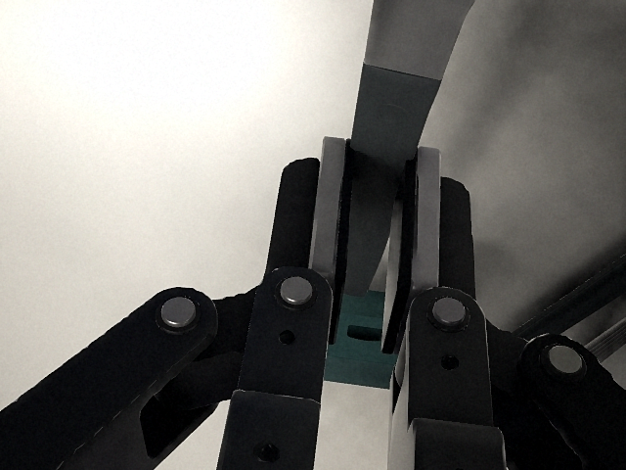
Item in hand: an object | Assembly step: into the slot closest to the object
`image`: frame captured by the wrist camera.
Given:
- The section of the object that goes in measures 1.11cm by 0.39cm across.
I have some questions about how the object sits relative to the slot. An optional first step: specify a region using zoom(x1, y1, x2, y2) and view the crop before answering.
zoom(280, 210, 430, 360)
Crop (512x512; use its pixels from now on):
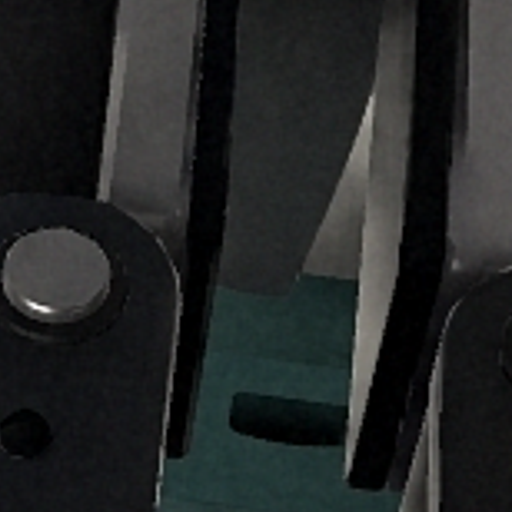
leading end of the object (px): (238, 276)
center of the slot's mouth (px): (291, 421)
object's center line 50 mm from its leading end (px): (295, 47)
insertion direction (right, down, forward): [-0.03, 0.39, 0.92]
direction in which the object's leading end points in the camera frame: [-0.04, 0.39, 0.92]
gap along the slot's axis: 20.0 mm
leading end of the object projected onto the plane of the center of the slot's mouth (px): (222, 344)
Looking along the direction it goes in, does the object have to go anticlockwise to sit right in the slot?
Yes
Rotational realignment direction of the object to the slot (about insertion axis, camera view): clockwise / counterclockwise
counterclockwise
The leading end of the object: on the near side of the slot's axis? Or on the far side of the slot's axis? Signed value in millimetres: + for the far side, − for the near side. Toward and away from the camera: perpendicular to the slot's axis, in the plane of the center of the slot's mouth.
5.4
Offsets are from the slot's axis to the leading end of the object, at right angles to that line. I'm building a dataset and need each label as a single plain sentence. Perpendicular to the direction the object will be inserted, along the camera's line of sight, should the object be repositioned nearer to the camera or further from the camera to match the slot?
It should be repositioned nearer to the camera.
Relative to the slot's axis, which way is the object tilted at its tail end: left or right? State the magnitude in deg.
0°
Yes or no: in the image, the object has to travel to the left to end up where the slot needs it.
No
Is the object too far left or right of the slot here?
left
